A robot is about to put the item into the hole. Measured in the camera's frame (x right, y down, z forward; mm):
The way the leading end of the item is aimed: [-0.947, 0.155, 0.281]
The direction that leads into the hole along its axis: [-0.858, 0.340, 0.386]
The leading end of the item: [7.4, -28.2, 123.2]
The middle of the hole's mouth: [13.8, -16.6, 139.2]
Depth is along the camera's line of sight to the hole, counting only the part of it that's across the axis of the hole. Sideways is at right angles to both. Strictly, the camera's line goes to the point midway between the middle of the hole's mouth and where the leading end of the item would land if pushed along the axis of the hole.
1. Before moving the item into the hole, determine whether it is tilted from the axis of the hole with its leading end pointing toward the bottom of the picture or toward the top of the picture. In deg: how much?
12.5° up
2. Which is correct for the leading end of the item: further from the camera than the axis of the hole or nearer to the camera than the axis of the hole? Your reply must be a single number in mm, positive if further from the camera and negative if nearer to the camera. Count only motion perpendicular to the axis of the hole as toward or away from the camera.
-13.6
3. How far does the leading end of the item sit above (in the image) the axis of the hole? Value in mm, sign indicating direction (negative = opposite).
15.1
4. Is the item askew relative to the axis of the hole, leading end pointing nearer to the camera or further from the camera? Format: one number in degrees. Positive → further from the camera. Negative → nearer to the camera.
-4.4
